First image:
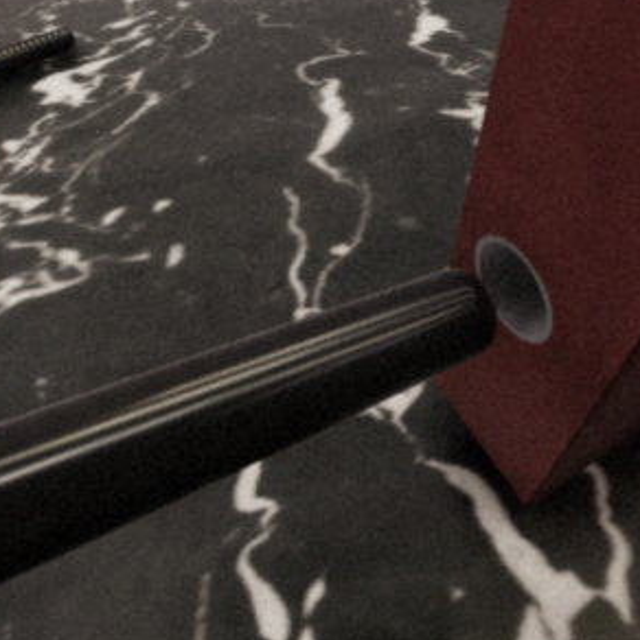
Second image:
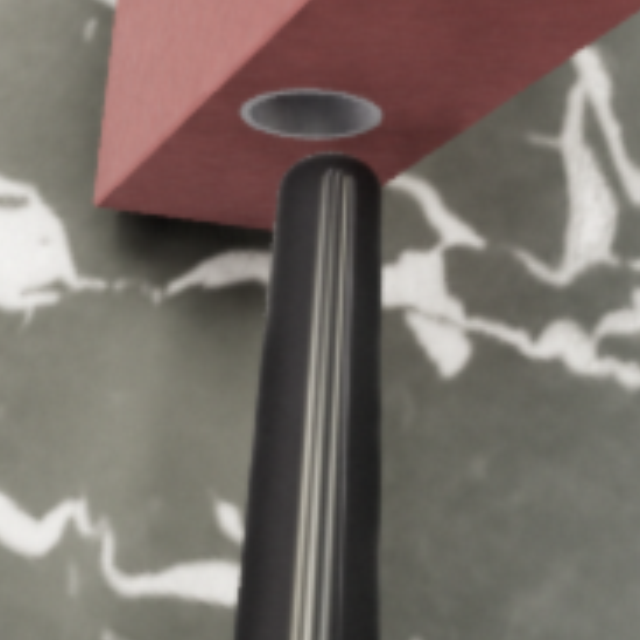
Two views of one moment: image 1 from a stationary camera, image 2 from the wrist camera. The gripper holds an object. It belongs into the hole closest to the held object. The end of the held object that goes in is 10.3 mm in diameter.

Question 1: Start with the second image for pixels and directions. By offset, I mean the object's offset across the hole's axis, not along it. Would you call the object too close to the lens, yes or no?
Yes

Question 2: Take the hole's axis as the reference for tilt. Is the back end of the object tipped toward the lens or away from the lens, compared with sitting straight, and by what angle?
Toward the lens, 7°

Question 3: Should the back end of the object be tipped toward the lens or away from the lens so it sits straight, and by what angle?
Away from the lens, 7°

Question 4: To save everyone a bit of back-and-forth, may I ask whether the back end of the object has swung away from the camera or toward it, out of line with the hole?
Toward

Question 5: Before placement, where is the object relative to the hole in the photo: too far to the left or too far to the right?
It's too far to the right.
